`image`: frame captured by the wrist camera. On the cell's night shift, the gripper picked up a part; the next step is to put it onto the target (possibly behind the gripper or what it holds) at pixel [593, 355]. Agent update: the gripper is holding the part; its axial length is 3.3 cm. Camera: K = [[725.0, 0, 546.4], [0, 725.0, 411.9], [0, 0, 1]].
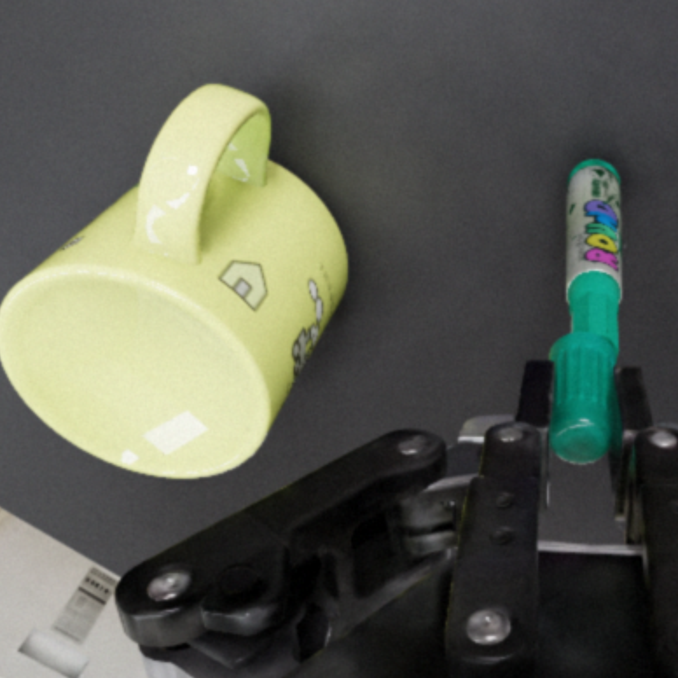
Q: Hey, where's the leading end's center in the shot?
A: (581, 358)
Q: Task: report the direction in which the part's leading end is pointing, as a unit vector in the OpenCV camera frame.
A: [0.05, -0.66, 0.75]
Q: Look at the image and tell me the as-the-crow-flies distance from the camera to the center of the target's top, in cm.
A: 19.0 cm
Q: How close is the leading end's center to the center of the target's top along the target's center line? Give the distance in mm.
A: 0.8 mm
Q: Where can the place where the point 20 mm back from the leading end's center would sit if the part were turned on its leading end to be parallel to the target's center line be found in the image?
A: (580, 406)
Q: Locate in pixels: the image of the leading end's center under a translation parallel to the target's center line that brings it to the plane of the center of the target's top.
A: (581, 356)
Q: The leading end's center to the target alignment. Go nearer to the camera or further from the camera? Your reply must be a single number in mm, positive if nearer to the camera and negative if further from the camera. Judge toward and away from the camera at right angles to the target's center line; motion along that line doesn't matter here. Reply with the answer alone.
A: +0.5
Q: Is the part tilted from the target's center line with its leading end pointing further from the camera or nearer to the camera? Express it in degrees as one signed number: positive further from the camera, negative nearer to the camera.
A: -2
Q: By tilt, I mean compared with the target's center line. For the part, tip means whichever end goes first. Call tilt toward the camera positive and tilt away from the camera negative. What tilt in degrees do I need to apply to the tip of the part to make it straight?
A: -2°
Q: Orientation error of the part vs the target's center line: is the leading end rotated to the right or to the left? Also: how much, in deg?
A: 0°
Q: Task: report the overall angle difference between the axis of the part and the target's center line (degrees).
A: 2
